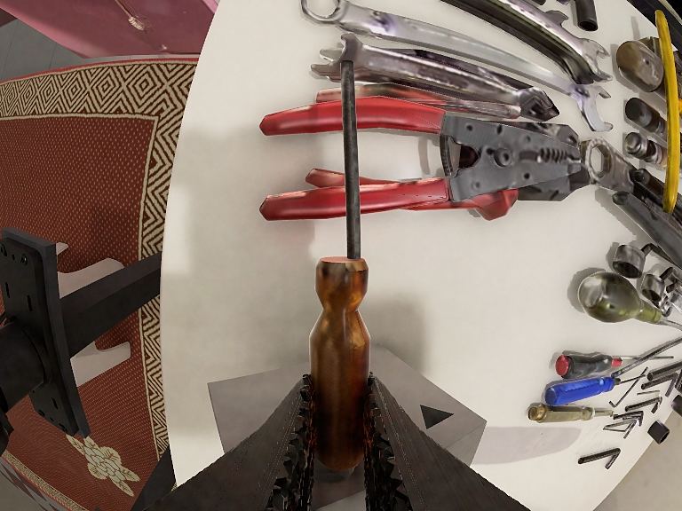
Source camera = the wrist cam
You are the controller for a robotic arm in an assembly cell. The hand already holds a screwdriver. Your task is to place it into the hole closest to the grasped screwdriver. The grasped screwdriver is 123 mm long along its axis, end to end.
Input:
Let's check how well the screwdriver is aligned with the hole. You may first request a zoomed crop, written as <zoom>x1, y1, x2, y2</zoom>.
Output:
<zoom>180, 221, 470, 511</zoom>
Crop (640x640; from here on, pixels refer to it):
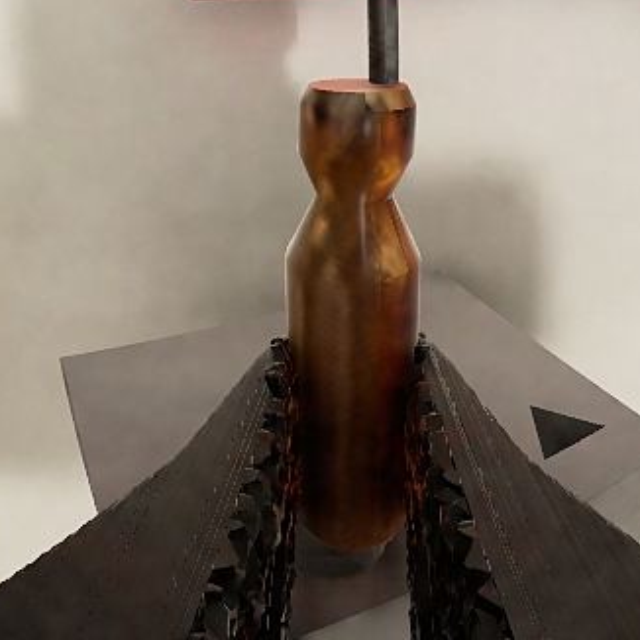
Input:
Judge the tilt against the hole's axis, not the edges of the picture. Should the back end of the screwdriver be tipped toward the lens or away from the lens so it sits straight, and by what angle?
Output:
Toward the lens, 6°
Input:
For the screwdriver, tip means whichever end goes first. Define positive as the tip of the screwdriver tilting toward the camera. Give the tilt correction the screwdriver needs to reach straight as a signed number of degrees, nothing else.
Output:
-6
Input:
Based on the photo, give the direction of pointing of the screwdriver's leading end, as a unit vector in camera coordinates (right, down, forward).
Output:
[-0.01, 0.99, 0.12]
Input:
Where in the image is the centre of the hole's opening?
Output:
(326,532)
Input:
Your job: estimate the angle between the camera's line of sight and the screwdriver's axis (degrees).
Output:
46°
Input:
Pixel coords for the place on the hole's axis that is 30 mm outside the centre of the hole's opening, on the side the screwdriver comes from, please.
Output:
(323,394)
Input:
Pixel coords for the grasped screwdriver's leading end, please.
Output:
(351,519)
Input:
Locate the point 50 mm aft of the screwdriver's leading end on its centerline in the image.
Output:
(354,220)
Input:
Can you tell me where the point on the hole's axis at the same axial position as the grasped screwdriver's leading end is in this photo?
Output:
(326,518)
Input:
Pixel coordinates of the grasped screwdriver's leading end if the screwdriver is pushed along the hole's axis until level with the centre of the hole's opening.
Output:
(351,533)
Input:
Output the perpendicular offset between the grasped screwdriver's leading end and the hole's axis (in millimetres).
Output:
3.8 mm
